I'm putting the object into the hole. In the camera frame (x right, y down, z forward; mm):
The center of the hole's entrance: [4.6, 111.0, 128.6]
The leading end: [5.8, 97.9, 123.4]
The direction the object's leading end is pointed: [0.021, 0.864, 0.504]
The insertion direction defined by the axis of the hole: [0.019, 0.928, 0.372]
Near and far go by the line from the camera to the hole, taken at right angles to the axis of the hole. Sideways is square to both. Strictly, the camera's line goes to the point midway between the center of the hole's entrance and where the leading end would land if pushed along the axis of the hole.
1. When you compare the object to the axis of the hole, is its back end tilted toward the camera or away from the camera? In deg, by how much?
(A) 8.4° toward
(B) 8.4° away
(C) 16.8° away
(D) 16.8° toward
A
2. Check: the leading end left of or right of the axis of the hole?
Right
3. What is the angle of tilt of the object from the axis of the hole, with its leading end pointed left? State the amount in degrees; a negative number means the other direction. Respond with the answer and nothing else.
+0.1
